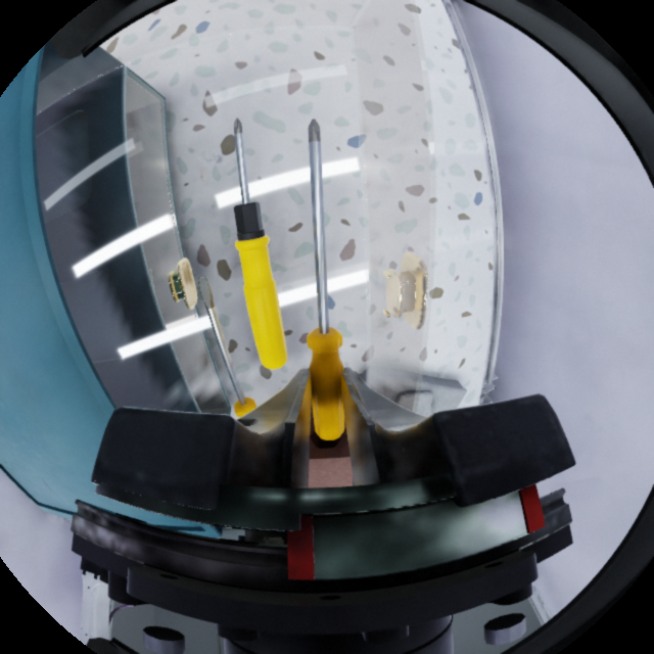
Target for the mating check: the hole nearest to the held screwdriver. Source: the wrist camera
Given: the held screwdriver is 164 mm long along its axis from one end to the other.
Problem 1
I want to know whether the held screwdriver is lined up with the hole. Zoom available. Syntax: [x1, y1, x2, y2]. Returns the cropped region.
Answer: [260, 360, 390, 490]
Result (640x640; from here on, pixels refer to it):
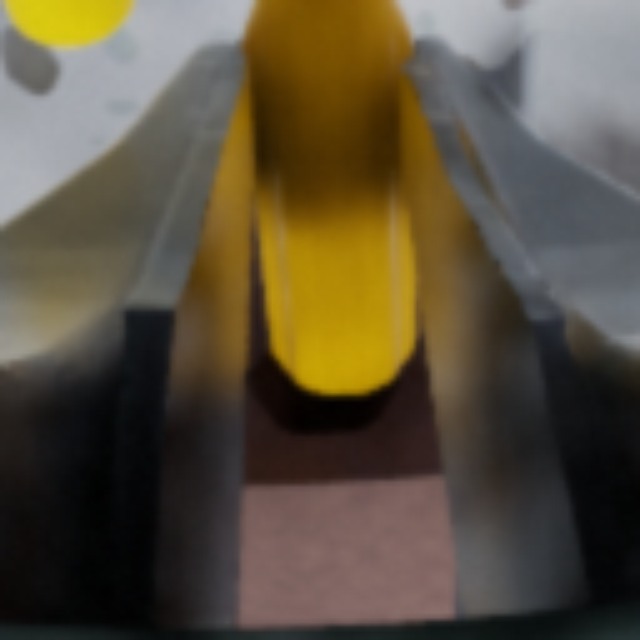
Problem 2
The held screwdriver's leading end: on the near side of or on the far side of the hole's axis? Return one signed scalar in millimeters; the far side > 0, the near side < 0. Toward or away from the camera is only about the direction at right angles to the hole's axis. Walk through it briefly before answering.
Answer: Leading end at (344, 351), hole at (325, 378)
Gap along the axis ≈ 2.1 mm
Pushed straight in, it lands at (344, 361)
Its miss has a component of 14.7 px to the far side
Scale that way ≈ 6.01 px/mm
Offset = 14.7 / 6.01 = 2.4 mm
Answer: 2.4
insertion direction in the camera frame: [0.05, 0.88, 0.47]
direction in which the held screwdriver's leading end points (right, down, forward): [0.04, 0.90, 0.42]
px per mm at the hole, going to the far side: 6.1
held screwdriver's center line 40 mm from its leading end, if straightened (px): (329, 108)
